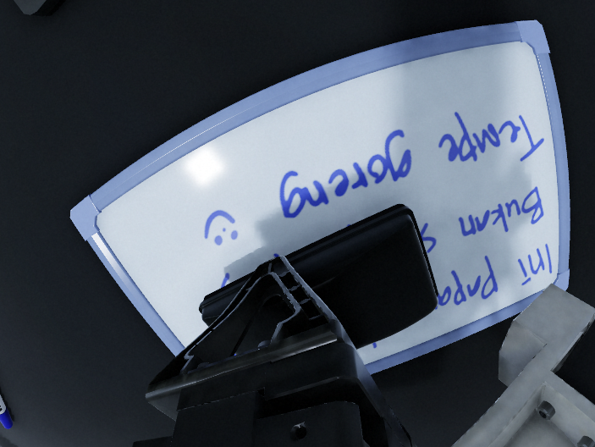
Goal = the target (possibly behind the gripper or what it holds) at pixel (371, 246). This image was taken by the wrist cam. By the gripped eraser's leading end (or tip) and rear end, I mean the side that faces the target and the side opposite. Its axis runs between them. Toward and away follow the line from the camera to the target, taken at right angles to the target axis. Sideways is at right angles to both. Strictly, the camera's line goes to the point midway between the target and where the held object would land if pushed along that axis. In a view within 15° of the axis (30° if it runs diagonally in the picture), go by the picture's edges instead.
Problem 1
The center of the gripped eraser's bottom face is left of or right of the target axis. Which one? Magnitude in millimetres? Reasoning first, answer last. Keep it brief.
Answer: Leading end at (319, 292), target at (371, 246)
Gap along the axis ≈ 26.0 mm
Pushed straight on, it lands at (315, 268)
Its miss has a component of 60.4 px left
Scale that way ≈ 1.77 px/mm
Offset = 60.4 / 1.77 = 34.1 mm
Final answer: 34.1 mm left
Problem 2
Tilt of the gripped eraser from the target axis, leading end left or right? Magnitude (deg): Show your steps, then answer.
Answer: Leading end at (319, 292)
10 mm back along its center line: (321, 305)
If it were straight, that would be at (321, 303)
The difference has a component of 0.9 px left
At about 2.1 px/mm, that's 0.9 / 2.1 = 0.4 mm
Its rear end leans asin(0.4 / 10) = 2° that way, so its leading end points right
Final answer: 2° right
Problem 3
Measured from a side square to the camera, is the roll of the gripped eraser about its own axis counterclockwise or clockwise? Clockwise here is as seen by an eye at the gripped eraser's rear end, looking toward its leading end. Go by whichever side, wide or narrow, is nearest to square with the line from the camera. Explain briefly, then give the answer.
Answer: Across its leading end, its midline runs from (230, 331) to (421, 248)
Square to the camera, that would run from (215, 307) to (424, 277)
So it's rolled about 19° counterclockwise
Final answer: Counterclockwise
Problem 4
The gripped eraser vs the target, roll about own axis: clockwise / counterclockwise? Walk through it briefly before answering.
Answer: Across its leading end, its midline runs from (230, 331) to (421, 248)
Matched to the target, that would run from (226, 325) to (422, 255)
So it's rolled about 5° counterclockwise
Final answer: Counterclockwise
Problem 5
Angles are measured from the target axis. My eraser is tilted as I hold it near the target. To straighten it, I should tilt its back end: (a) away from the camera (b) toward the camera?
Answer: b
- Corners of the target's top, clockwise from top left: (89, 216), (533, 39), (559, 284), (235, 407)
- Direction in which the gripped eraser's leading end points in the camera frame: [-0.04, -0.62, 0.78]
